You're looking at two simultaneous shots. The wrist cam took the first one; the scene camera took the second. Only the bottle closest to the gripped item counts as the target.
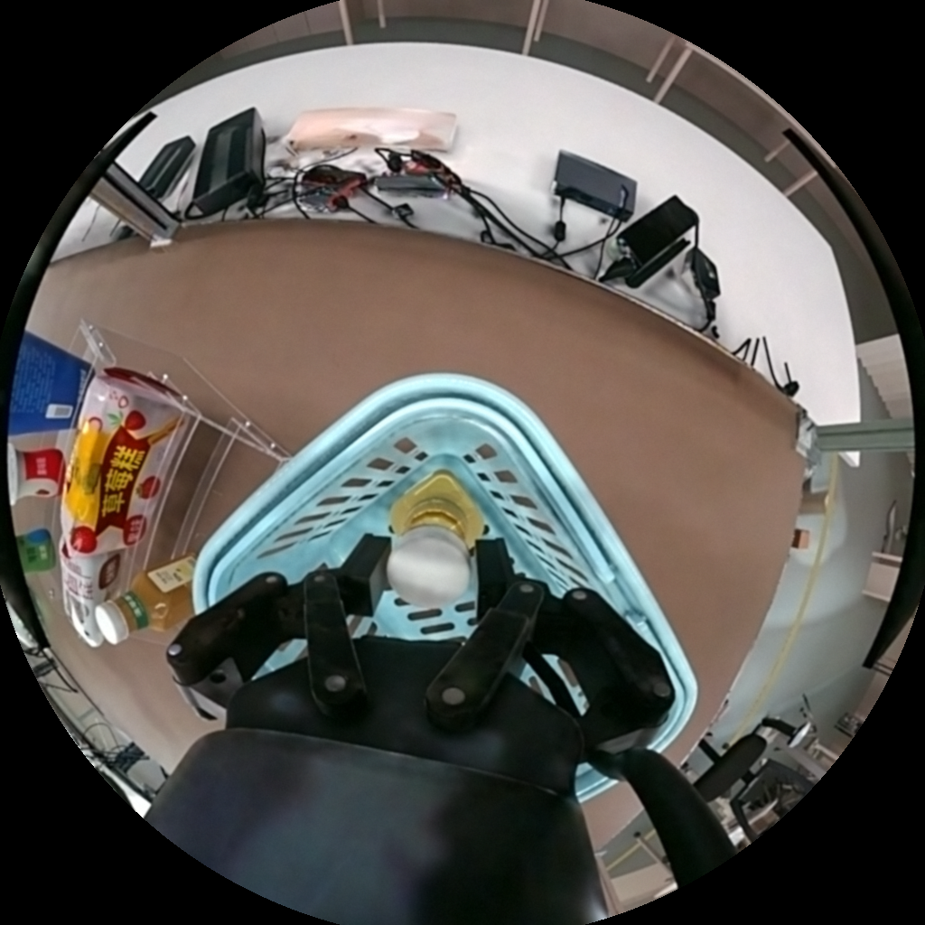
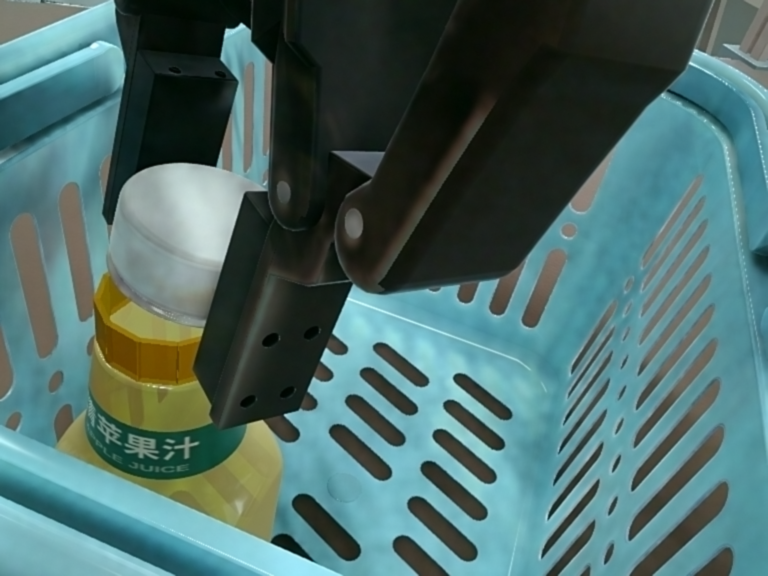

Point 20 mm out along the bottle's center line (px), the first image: (431, 556)
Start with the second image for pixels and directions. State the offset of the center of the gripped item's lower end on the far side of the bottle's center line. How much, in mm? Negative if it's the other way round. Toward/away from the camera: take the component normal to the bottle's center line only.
1.5
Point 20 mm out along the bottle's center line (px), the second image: (173, 224)
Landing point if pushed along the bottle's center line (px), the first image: (432, 555)
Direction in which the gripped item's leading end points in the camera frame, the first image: [0.00, -0.16, 0.99]
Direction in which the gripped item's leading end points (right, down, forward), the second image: [-0.36, 0.75, 0.55]
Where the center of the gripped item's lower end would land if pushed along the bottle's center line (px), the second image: (195, 291)
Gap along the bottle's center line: 6.3 mm
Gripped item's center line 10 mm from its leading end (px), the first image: (429, 568)
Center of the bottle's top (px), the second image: (171, 295)
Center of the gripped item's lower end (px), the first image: (431, 559)
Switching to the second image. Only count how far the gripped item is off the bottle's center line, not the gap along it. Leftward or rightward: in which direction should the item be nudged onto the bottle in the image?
Leftward
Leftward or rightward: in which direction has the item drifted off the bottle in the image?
Rightward
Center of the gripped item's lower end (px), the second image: (196, 270)
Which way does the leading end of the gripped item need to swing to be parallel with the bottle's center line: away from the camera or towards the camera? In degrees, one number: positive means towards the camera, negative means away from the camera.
-1
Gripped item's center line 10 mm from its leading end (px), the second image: (206, 235)
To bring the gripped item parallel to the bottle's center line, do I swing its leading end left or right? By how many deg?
10 deg right
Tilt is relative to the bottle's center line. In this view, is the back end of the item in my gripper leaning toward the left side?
No
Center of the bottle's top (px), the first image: (433, 545)
